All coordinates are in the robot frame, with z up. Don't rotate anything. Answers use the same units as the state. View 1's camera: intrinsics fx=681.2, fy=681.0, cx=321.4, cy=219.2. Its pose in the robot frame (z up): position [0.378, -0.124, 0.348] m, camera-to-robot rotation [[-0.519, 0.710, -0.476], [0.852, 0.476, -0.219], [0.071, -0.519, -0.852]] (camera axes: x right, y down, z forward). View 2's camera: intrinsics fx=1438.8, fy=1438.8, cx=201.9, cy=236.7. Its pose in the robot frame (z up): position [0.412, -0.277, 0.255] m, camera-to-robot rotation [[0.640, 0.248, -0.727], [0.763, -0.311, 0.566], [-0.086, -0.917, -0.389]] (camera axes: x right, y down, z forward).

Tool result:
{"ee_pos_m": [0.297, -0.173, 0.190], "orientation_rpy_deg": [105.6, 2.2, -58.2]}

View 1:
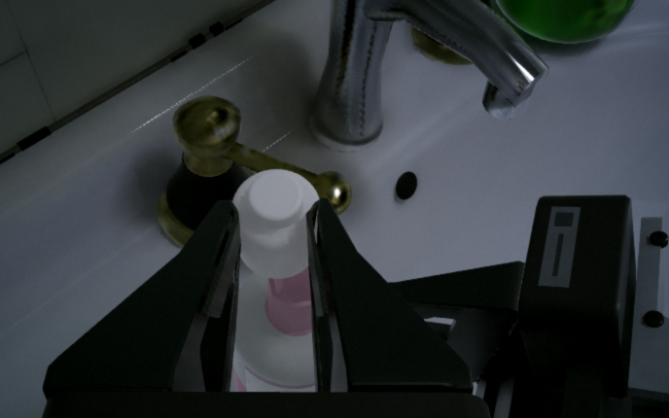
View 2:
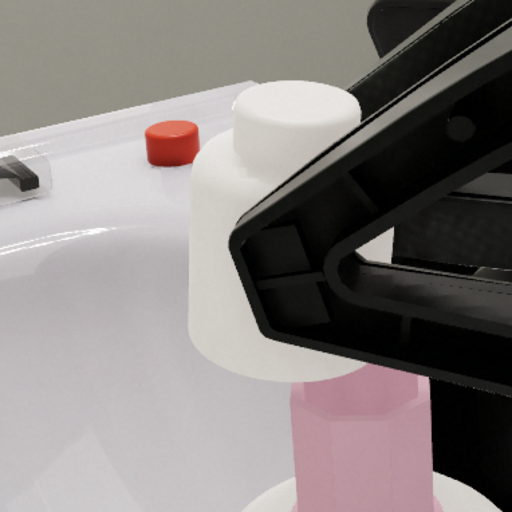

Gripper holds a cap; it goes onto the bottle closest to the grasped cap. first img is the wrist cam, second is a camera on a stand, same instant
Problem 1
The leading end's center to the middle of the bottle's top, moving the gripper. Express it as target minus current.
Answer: [0.003, 0.009, -0.011]
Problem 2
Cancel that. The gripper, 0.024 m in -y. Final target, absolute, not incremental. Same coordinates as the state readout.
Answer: [0.297, -0.197, 0.190]
